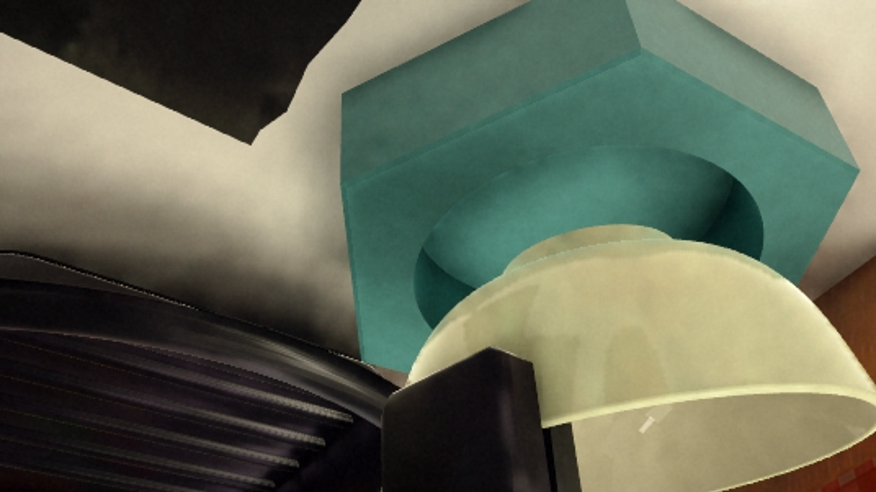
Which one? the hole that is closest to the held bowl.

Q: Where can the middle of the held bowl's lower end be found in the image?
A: [589, 268]
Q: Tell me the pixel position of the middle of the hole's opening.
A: [589, 276]
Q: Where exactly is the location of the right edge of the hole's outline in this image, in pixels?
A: [763, 238]
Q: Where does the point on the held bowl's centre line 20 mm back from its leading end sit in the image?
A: [610, 371]
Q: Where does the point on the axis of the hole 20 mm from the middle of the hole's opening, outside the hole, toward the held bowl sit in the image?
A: [606, 353]
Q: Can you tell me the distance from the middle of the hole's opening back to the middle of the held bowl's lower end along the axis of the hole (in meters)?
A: 0.0157
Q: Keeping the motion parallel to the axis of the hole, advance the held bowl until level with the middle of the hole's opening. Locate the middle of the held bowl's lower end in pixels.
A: [575, 206]
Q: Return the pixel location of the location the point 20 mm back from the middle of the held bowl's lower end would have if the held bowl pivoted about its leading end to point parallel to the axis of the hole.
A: [609, 359]
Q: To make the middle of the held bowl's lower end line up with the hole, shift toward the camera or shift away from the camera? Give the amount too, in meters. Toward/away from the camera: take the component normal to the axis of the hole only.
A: 0.0228 m away
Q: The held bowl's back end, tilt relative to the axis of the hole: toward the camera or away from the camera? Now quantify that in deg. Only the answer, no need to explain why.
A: 13.6 degrees away
